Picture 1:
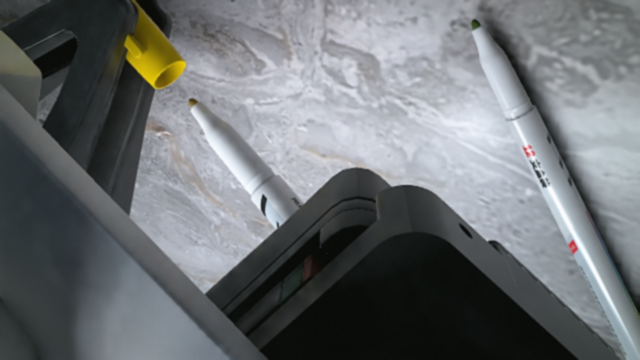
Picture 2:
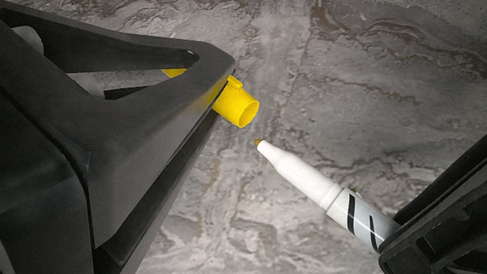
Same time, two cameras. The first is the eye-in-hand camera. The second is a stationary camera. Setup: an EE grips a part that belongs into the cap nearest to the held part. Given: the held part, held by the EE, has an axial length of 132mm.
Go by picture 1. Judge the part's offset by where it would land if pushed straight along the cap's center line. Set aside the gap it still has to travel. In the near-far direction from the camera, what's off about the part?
It's too far from the camera.
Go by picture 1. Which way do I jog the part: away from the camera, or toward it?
toward
